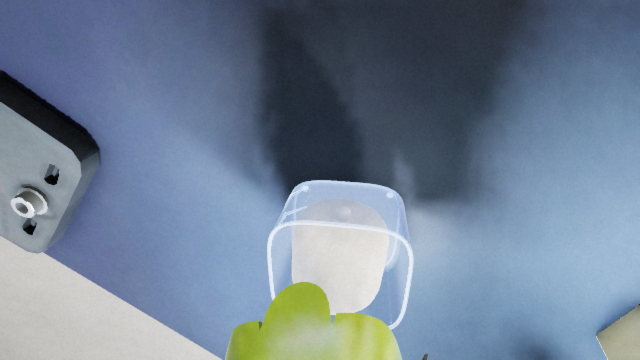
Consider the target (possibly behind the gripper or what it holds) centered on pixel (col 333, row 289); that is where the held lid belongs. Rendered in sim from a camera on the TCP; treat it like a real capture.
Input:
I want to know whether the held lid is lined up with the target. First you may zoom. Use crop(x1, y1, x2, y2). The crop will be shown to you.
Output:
crop(210, 180, 390, 360)
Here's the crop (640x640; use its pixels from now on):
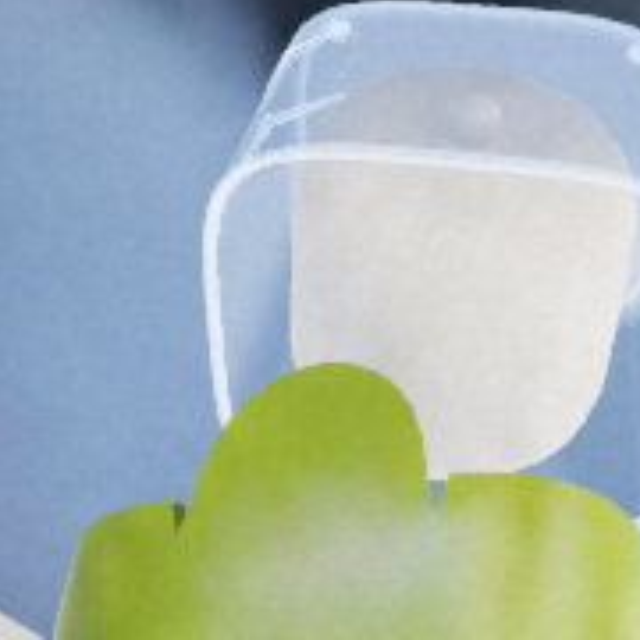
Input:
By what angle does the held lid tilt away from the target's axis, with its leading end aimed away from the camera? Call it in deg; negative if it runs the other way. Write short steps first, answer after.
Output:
If it were straight, the held lid would be seen about 52° from end-on
It's seen about 60° from end-on
Its back end leans 60 - 52 = 8° away from the camera, so its leading end points toward the camera
So: -8
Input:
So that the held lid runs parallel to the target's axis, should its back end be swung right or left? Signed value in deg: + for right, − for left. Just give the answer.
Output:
-5
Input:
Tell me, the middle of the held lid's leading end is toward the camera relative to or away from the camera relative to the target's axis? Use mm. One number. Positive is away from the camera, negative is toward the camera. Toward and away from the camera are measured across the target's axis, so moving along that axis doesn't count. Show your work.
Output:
Leading end at [409, 533], target at [438, 389]
Gap along the axis ≈ 13.6 mm
Pushed straight on, it lands at [429, 407]
Its miss has a component of 19.4 px away from the camera
Scale that way ≈ 7.93 px/mm
Offset = 19.4 / 7.93 = 2.4 mm
So: 2.4
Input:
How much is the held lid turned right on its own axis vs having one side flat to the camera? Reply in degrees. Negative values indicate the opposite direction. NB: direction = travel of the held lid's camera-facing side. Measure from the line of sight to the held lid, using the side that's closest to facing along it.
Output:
-18
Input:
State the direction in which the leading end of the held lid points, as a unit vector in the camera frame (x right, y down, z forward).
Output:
[0.08, -0.61, 0.79]
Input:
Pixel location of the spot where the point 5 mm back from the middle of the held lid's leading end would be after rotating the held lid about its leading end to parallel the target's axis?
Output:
[401, 587]
